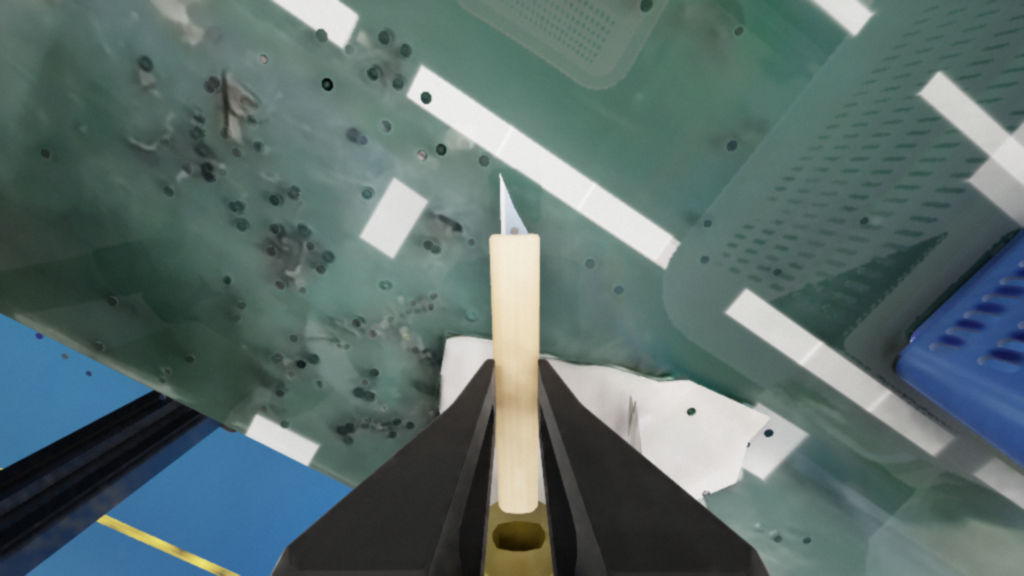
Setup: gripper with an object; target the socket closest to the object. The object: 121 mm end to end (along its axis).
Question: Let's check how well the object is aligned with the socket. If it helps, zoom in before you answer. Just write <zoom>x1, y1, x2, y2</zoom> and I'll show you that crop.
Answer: <zoom>440, 386, 630, 576</zoom>
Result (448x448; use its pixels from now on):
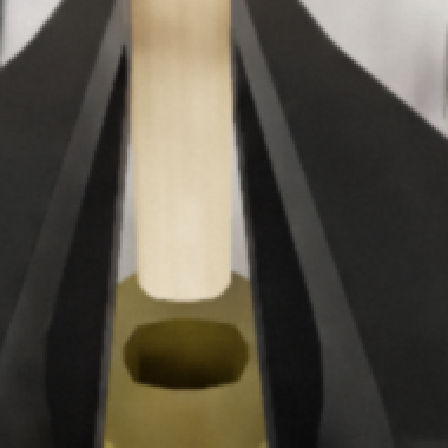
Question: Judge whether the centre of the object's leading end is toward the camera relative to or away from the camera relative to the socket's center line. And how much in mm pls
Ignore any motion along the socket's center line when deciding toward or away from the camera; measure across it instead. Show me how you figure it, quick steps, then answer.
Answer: Leading end at (184, 286), socket at (185, 352)
Gap along the axis ≈ 11.8 mm
Pushed straight in, it lands at (185, 343)
Its miss has a component of 9.0 px away from the camera
Scale that way ≈ 5.92 px/mm
Offset = 9.0 / 5.92 = 1.5 mm
So: away, 1.5 mm
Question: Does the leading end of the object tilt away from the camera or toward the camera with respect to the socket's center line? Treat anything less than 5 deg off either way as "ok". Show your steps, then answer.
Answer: If it were straight, the object would be seen about 42° from end-on
It's seen about 42° from end-on
Its tail end leans 42 - 42 = 0°
So: ok
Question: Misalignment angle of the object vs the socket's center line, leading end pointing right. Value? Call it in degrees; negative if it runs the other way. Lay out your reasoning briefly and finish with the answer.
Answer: Leading end at (184, 286)
50 mm back along its center line: (180, 10)
If it were straight, that would be at (178, 11)
The difference has a component of 2.1 px right
At about 6.89 px/mm, that's 2.1 / 6.89 = 0.3 mm
Its tail end leans asin(0.3 / 50) = 0° that way
So: 0
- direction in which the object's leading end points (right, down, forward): [0.02, 0.97, 0.25]
